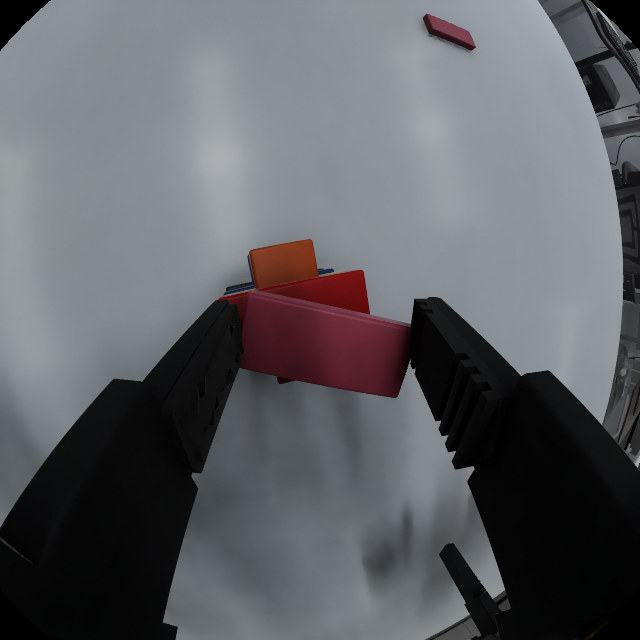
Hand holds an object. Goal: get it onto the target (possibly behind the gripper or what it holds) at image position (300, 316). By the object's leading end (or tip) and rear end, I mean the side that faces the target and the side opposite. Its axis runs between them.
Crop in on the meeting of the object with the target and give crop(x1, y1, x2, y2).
crop(180, 190, 490, 500)
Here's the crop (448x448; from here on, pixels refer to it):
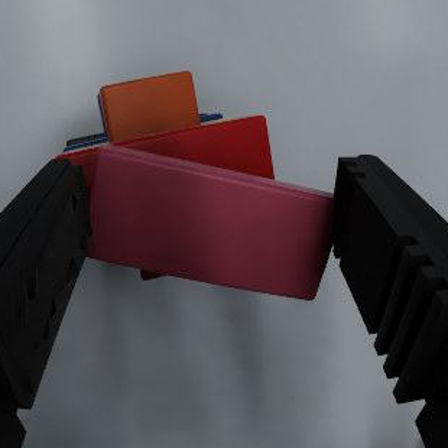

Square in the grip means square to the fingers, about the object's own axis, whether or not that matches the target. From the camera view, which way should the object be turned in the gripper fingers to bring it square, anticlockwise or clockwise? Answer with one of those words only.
anticlockwise

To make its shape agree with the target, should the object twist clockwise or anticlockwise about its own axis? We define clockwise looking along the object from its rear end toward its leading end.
anticlockwise

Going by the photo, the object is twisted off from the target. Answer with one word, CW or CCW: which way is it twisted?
CW

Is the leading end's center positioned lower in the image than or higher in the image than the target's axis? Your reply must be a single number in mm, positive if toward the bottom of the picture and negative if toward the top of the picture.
5.8

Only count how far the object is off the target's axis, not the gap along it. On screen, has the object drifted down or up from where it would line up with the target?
Down

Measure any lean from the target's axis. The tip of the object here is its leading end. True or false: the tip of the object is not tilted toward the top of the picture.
False
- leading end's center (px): [211, 219]
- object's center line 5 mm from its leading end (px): [212, 228]
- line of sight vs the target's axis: 14 deg
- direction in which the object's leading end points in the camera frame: [-0.01, -0.23, 0.97]

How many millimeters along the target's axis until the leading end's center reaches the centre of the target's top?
Can't tell exactly when looking along the axis: roughly 4 to 15 mm. A side view would settle it.
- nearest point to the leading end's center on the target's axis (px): [181, 189]
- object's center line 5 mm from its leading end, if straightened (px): [219, 226]
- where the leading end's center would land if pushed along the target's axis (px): [200, 211]
